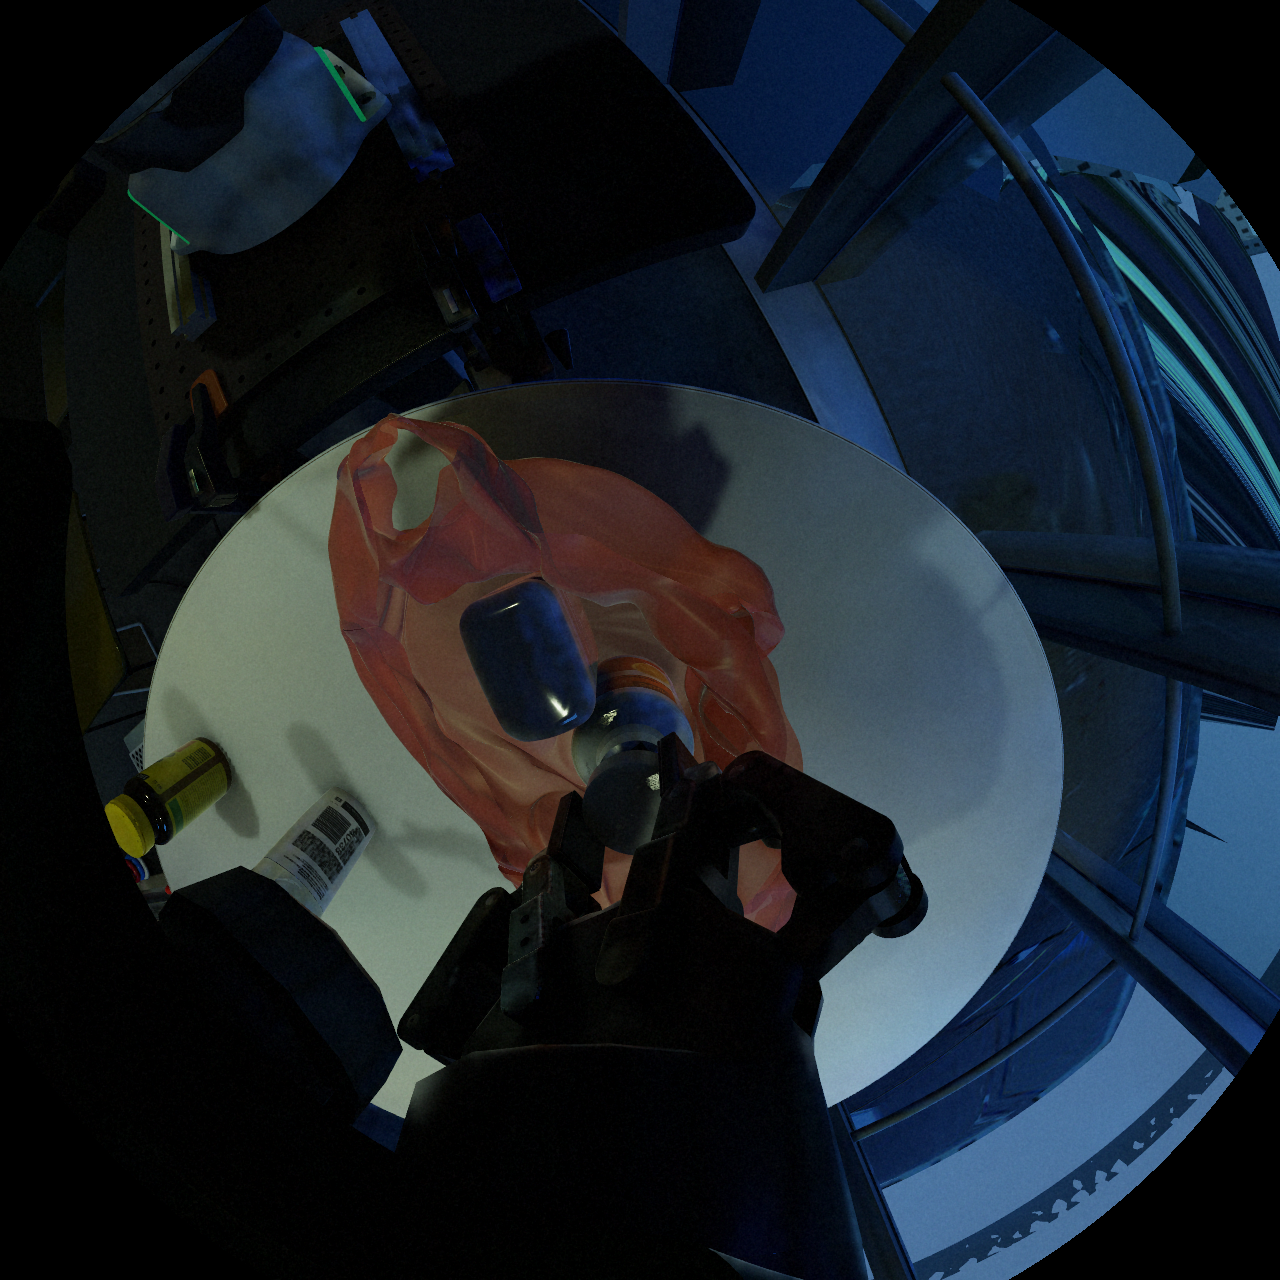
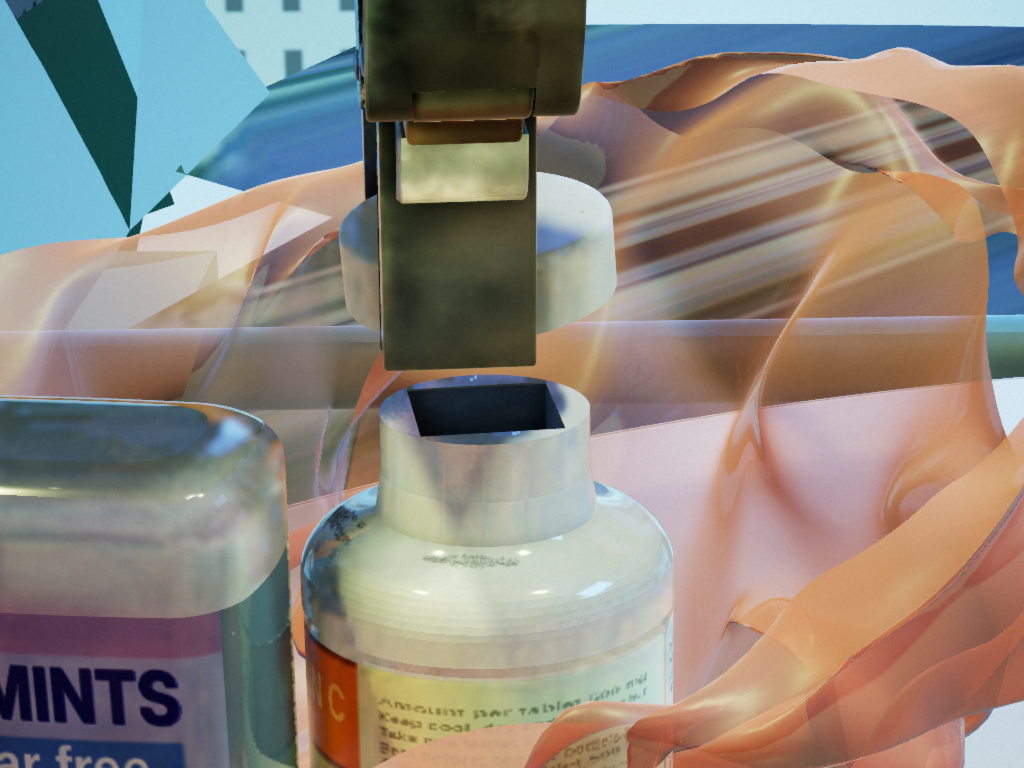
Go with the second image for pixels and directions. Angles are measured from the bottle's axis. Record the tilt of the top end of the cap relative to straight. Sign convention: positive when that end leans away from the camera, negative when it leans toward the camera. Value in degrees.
-5°
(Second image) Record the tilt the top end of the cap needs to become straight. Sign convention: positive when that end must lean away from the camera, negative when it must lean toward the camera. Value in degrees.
5°
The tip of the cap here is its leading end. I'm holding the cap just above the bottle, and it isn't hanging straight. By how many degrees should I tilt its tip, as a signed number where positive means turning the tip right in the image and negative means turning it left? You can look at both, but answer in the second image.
-4°
